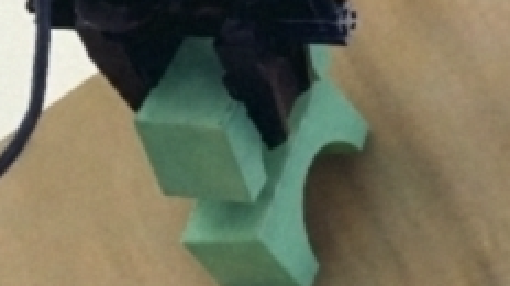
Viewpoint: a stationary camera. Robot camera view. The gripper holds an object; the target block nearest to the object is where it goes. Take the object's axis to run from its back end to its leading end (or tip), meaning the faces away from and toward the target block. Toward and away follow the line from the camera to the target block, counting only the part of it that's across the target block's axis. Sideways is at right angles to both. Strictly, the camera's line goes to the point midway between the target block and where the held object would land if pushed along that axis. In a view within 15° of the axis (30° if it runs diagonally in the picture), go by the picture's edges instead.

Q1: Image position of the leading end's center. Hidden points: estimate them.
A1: (249, 127)

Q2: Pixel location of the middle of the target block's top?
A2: (249, 154)

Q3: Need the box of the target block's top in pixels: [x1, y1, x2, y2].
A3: [176, 67, 321, 242]

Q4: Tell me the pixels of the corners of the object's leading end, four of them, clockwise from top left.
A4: (244, 54), (333, 59), (253, 204), (162, 196)

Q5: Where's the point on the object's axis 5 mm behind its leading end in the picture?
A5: (244, 114)

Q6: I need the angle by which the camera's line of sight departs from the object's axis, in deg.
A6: 51°

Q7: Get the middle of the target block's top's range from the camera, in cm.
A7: 95.2 cm

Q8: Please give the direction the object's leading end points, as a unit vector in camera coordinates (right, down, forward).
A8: [0.27, 0.73, 0.63]

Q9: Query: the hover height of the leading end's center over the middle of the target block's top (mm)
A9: 8.1 mm

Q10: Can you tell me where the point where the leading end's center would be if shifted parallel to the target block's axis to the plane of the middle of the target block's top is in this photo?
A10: (263, 143)

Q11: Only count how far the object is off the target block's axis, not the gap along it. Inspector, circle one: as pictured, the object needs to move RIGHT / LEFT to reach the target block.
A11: Left

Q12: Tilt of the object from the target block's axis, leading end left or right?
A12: Left

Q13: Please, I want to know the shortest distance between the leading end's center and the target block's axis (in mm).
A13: 5.0 mm
